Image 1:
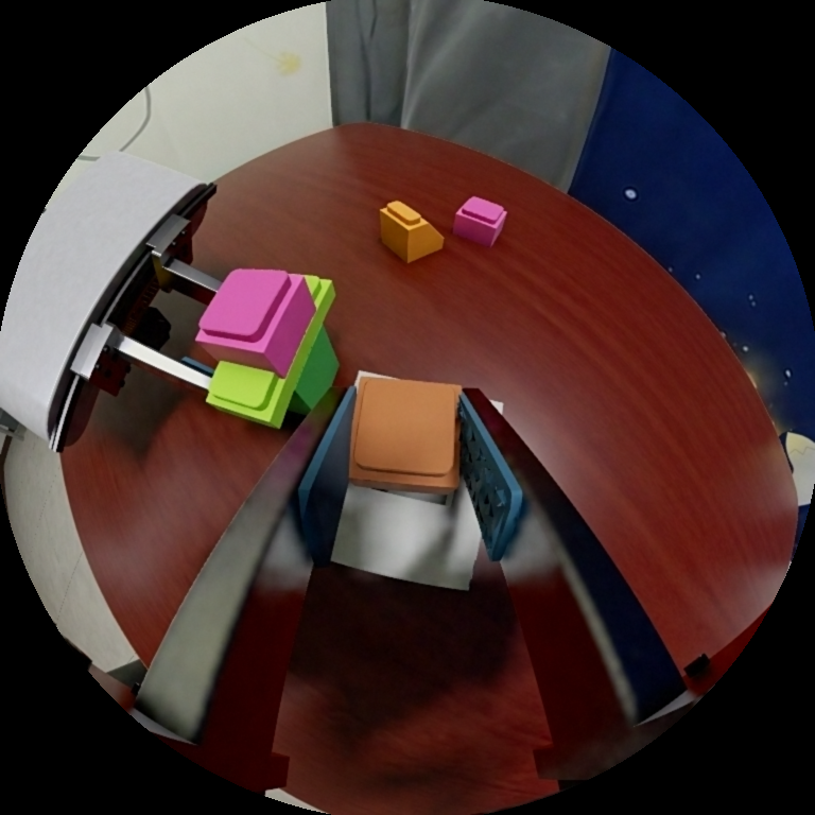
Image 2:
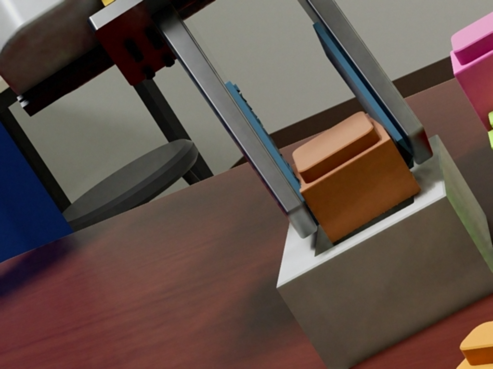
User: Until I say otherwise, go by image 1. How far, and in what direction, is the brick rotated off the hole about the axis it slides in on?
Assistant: 7.9 degrees counterclockwise
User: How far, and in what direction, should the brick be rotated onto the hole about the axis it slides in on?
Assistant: 7.9 degrees clockwise
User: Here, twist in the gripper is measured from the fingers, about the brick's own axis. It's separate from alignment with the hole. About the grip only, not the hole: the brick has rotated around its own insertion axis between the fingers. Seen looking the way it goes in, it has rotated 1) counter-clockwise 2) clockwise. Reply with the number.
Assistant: 2
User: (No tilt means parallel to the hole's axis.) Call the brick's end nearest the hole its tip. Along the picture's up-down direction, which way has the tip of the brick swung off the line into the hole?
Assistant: Downward
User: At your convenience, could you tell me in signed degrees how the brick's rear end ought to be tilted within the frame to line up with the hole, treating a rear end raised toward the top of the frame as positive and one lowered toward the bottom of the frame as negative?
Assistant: -3.7°
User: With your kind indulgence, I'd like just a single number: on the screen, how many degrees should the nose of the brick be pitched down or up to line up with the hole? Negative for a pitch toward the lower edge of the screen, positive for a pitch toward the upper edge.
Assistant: +3.7°
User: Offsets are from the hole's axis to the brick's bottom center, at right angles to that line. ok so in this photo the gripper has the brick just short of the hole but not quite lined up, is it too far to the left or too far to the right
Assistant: too far to the left
